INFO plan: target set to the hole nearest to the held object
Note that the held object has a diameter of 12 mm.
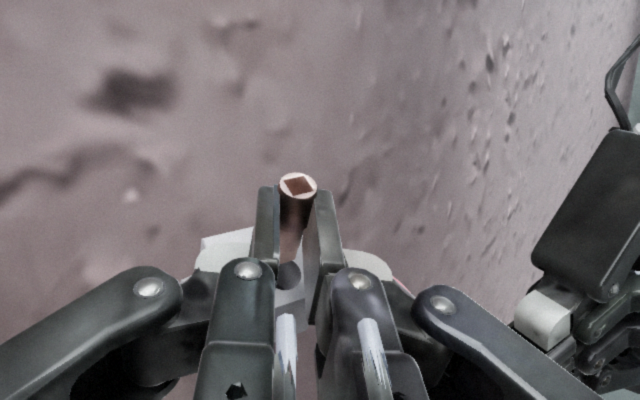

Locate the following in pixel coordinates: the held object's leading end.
(283,255)
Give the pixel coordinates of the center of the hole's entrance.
(283,273)
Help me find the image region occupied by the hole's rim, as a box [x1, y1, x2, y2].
[265, 257, 301, 290]
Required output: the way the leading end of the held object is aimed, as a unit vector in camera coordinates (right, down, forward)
[-0.19, 0.70, 0.69]
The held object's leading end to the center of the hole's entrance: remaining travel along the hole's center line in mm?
7.2 mm
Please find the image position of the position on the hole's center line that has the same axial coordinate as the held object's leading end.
(287,263)
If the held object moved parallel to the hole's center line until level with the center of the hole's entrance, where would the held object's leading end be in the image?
(279,266)
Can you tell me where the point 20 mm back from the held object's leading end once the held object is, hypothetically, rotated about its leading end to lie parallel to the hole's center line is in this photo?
(297,222)
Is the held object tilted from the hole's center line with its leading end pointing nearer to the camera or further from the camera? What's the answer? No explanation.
nearer
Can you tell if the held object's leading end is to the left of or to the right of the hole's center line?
left
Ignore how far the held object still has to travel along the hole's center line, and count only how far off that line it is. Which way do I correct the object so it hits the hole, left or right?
right
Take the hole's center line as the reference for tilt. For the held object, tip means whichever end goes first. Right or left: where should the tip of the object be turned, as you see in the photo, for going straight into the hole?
left
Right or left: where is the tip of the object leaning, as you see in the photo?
right
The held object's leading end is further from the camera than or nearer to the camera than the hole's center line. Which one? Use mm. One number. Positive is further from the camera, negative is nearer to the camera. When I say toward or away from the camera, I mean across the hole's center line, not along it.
2.2
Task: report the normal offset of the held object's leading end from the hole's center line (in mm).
3.2 mm
